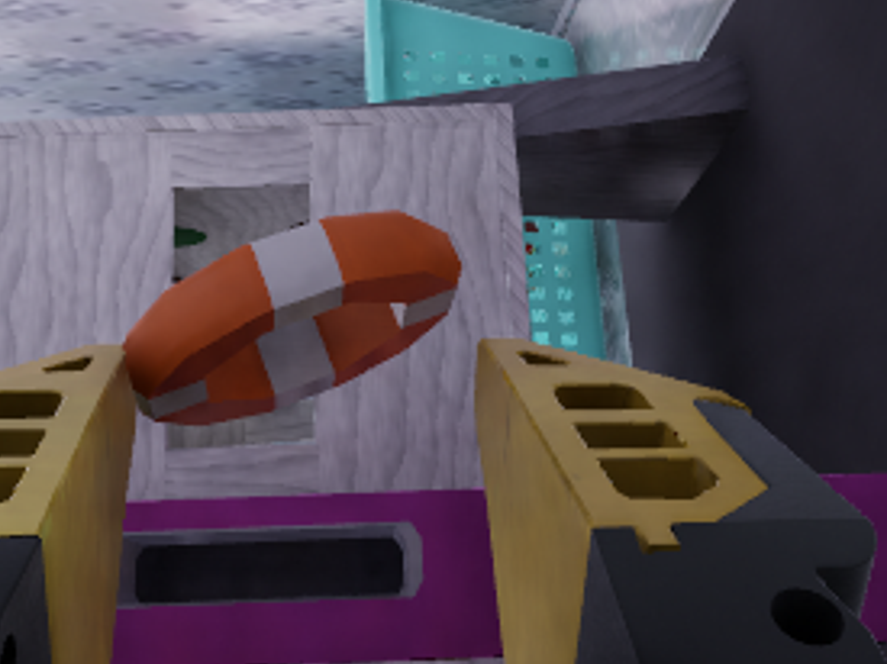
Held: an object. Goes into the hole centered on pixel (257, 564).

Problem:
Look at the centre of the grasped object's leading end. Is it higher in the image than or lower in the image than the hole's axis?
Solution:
higher
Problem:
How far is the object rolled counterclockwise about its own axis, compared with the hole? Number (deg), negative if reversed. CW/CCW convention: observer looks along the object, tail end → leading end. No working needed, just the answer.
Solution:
19
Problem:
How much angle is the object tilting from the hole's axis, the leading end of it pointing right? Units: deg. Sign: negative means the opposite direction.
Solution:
-3
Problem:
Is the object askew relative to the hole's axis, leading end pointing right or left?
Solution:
left
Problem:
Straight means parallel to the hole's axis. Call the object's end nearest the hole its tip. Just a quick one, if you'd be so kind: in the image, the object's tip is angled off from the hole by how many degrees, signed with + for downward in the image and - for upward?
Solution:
+7°
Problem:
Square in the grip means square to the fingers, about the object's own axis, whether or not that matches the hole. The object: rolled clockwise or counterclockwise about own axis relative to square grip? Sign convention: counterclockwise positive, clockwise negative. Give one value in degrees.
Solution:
20
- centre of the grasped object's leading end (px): [294, 373]
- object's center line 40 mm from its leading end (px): [296, 277]
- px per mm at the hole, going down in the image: 6.8
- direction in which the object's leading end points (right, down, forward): [-0.05, 0.53, 0.85]
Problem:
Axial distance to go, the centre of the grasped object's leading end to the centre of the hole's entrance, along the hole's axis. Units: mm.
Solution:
Hard to tell from nearly end-on: roughly 5 to 29 mm. A side view would help.
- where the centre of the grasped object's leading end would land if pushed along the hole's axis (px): [301, 398]
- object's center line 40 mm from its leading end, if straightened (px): [276, 317]
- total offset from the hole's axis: 26.4 mm
